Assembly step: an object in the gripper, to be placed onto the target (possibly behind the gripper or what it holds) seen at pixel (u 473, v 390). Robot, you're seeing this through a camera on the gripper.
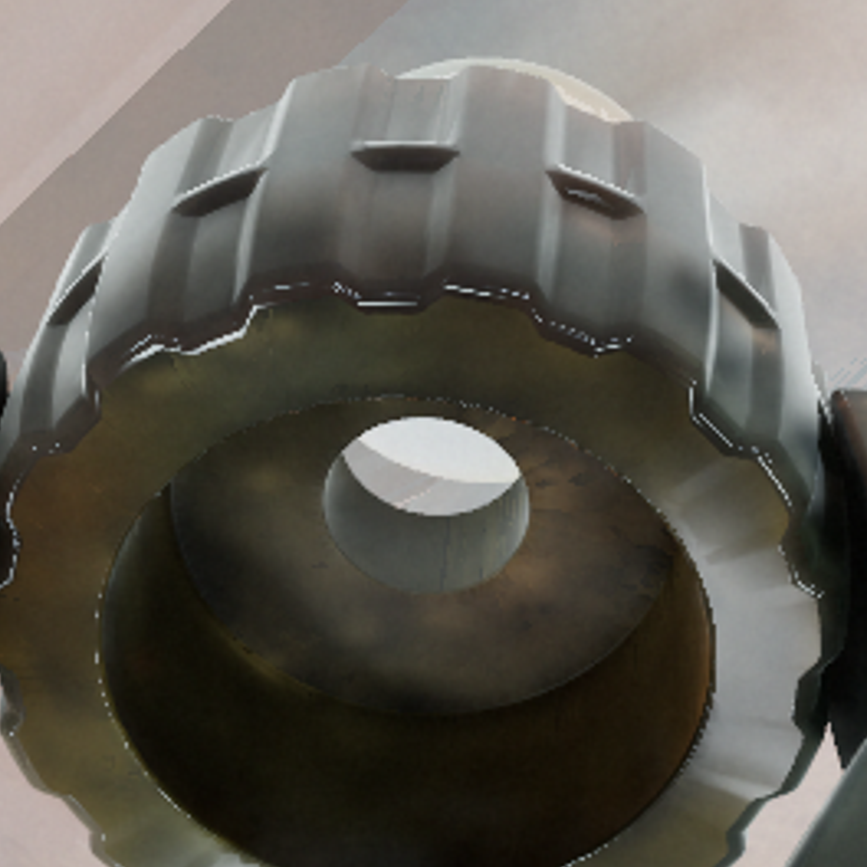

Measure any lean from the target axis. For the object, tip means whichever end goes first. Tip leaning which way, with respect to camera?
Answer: Away from the camera.
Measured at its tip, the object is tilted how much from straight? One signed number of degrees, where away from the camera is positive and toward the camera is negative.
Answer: +6°
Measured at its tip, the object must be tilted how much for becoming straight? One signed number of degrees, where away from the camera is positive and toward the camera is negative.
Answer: -6°
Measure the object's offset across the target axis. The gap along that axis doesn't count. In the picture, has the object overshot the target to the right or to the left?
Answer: It has overshot to the left.
